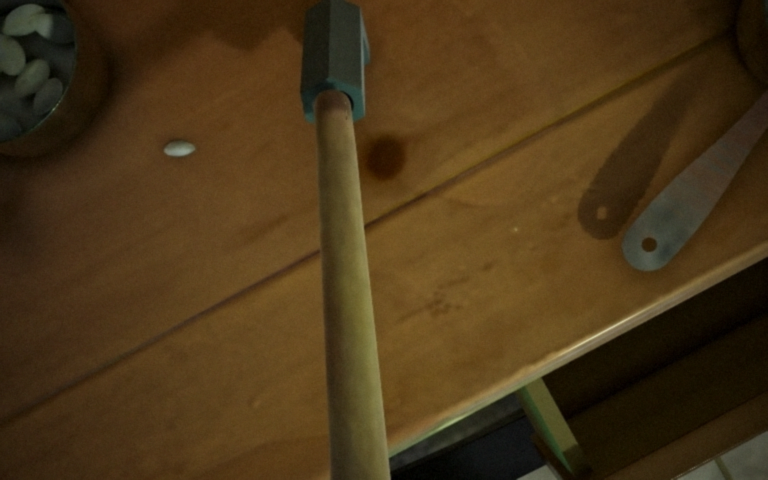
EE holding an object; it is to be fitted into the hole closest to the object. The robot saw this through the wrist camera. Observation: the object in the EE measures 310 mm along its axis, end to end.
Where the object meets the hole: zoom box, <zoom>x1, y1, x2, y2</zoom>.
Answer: <zoom>240, 20, 390, 170</zoom>
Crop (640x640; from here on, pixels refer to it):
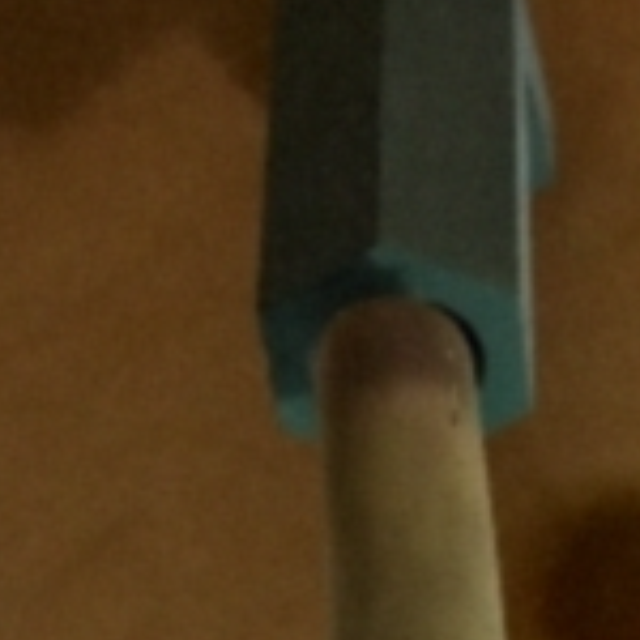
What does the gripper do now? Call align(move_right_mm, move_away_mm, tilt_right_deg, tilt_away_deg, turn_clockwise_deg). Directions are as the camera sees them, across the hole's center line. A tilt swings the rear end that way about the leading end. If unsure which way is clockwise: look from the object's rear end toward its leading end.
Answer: align(0.4, 6.6, -3, 3, 0)
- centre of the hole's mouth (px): [397, 364]
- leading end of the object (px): [391, 341]
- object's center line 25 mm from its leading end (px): [408, 562]
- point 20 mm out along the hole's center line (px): [393, 543]
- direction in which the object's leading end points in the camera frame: [-0.10, -0.73, 0.67]
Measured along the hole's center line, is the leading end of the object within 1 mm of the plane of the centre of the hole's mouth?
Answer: no
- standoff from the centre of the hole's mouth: 5 mm
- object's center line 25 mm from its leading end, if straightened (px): [386, 576]
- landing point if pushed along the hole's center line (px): [392, 295]
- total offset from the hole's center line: 7 mm
